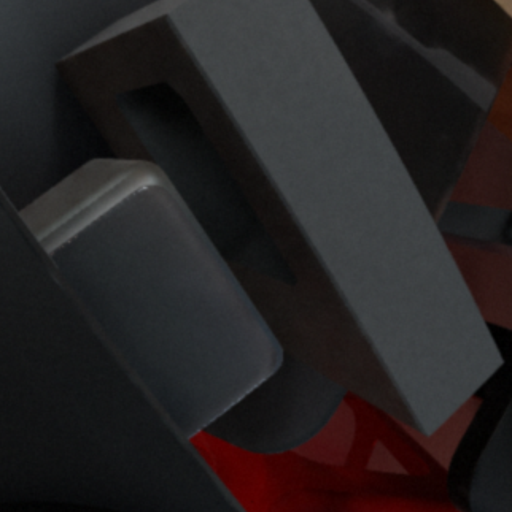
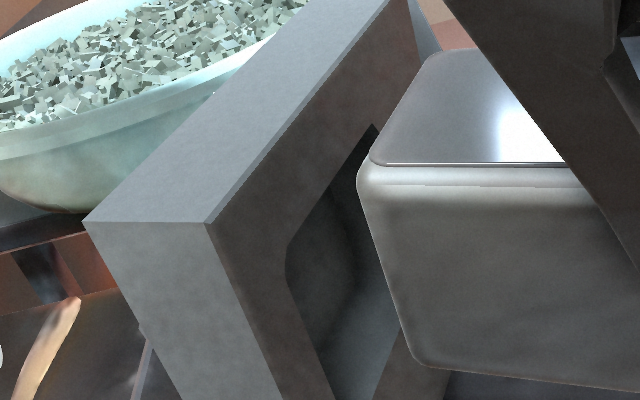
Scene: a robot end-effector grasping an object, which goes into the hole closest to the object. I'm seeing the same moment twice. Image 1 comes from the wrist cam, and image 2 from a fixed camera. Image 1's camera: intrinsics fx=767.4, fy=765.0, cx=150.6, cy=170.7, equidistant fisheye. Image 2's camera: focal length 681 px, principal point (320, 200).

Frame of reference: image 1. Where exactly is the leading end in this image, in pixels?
(190, 249)

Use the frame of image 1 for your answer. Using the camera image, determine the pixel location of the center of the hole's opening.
(199, 184)

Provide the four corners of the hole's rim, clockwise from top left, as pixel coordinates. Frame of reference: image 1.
(108, 91), (171, 81), (309, 295), (218, 256)

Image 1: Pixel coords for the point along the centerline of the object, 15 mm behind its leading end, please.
(138, 290)

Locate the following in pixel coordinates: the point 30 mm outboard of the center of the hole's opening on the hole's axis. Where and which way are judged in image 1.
(101, 258)

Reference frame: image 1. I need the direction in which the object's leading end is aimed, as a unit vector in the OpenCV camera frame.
[0.78, -0.59, 0.21]

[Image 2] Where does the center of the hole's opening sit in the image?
(364, 271)

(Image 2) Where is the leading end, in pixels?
(416, 203)

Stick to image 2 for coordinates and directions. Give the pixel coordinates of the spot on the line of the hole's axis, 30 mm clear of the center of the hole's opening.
(494, 277)

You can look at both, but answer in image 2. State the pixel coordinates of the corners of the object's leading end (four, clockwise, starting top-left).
(424, 46), (462, 219), (408, 373), (346, 178)

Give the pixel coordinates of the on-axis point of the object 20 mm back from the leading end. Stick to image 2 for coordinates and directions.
(509, 201)

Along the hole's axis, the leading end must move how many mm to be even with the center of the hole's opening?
14 mm

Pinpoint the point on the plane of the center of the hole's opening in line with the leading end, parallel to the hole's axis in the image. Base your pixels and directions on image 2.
(358, 203)

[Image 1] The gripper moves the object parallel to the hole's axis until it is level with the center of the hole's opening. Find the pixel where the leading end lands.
(237, 212)

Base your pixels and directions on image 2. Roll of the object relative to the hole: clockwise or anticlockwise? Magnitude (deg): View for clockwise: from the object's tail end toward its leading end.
0.6° anticlockwise

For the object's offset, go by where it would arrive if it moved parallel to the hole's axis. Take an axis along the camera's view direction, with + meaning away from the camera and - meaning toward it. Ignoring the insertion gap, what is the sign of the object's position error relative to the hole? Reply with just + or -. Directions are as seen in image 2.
-

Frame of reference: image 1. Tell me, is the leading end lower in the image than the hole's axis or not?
yes

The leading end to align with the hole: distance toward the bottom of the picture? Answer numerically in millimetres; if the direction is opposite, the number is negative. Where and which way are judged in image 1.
-11
